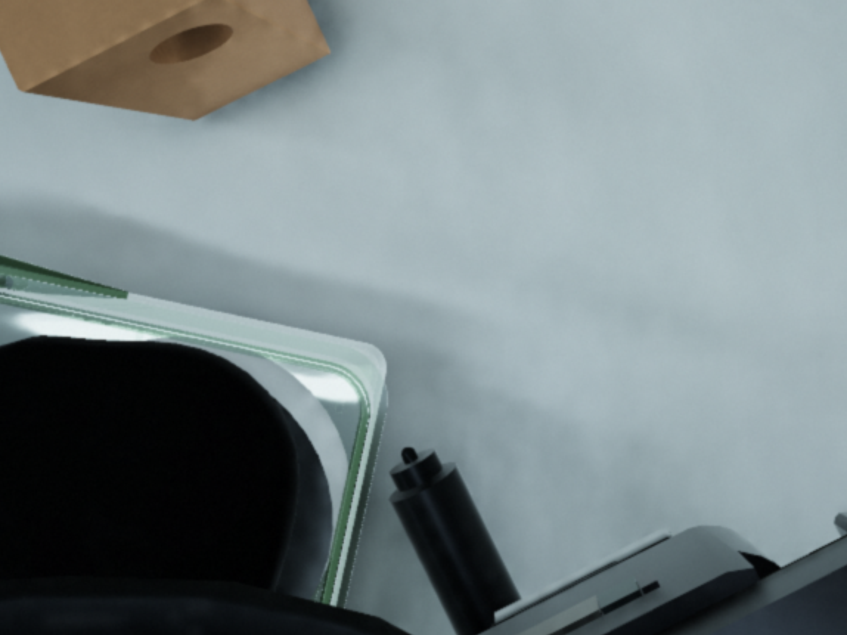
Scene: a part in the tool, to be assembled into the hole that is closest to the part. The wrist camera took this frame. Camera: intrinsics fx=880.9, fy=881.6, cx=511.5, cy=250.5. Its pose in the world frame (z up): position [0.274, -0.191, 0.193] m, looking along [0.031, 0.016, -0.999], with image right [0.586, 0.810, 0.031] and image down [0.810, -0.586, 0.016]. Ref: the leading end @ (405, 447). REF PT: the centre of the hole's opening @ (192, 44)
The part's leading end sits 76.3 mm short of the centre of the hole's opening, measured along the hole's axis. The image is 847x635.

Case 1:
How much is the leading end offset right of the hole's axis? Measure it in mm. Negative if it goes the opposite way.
4
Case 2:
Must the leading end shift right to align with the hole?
No
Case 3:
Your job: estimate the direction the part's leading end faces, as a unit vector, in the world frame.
[-0.99, 0.17, -0.01]
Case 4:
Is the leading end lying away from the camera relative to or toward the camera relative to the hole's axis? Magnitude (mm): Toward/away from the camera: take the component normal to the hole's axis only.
Away, 5 mm
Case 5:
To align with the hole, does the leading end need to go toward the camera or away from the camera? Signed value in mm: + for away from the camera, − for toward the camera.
-5
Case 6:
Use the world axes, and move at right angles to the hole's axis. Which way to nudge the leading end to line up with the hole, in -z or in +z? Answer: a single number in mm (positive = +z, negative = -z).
6
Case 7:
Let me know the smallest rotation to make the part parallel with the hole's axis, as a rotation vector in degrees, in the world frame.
[0, 0, -1]
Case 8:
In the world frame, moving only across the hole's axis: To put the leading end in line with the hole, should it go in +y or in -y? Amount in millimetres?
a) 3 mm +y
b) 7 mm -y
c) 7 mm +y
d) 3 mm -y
d
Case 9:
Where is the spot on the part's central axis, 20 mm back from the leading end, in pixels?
(455, 549)
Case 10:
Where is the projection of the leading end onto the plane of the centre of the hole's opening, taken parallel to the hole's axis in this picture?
(218, 45)
